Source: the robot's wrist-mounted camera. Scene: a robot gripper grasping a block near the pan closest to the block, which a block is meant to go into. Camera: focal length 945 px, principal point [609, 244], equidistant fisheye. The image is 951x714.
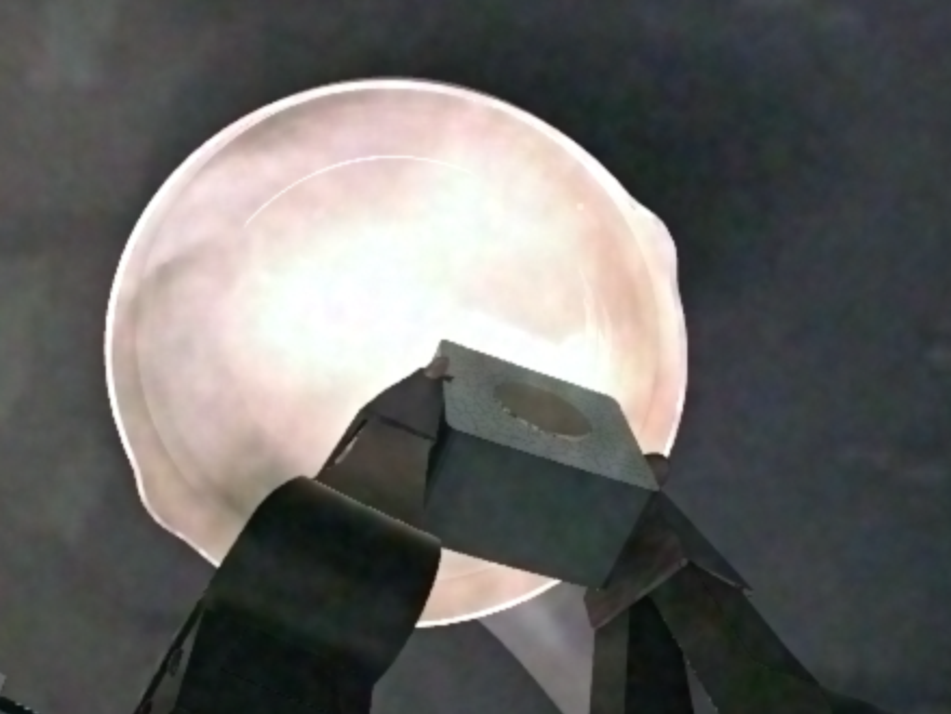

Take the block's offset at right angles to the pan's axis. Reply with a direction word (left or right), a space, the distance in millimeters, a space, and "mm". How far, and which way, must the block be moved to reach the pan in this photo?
left 22.8 mm
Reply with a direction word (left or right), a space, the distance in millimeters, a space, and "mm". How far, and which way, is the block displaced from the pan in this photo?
right 22.8 mm
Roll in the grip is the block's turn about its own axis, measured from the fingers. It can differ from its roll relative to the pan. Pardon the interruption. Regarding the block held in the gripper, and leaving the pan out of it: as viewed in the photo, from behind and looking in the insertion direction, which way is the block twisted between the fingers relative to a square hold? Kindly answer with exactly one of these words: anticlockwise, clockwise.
anticlockwise
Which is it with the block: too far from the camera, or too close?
Too far from the camera, 7.6 mm.
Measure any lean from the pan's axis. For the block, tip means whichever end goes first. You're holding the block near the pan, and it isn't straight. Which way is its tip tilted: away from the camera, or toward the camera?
toward
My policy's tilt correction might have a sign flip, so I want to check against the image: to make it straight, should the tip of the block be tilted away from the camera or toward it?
The tip should be tilted away from the camera.
